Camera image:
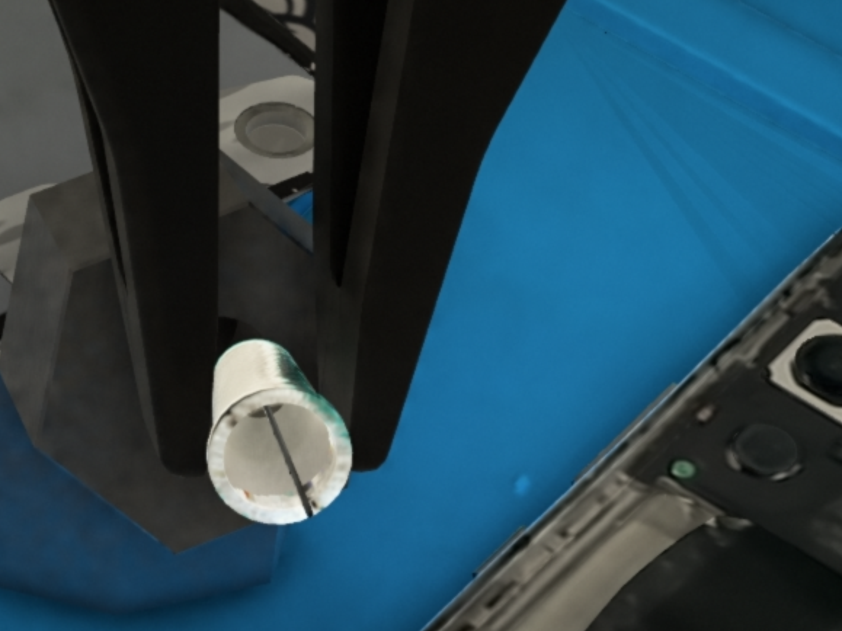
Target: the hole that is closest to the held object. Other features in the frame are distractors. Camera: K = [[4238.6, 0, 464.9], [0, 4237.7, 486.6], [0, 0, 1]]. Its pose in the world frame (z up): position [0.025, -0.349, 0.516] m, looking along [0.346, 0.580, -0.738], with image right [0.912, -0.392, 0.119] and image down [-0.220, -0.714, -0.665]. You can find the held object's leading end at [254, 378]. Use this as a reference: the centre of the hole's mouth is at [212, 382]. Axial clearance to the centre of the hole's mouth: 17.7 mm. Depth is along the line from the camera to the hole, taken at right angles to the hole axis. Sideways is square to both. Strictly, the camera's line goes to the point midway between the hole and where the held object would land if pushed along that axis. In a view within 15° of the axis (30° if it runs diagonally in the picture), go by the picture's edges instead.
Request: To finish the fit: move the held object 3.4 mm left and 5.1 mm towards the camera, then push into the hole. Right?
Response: No. That move goes the wrong way. Tilt the held object's tail end 4 deg right and 3 deg away from the camera, pivoting on its leading end. Shift the held object 3.4 mm left and 5.1 mm away from the camera. Then push it straight in.

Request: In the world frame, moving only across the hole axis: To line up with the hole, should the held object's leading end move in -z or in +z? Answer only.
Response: -z

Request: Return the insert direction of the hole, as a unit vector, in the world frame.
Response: [0.17, 0.86, -0.48]

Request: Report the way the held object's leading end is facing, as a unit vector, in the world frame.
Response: [0.26, 0.83, -0.49]
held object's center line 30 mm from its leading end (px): [293, 491]
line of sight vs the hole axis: 21 deg
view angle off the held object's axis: 18 deg
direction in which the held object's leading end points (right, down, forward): [-0.15, -0.32, 0.93]
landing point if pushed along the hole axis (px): [216, 318]
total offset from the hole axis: 6.1 mm
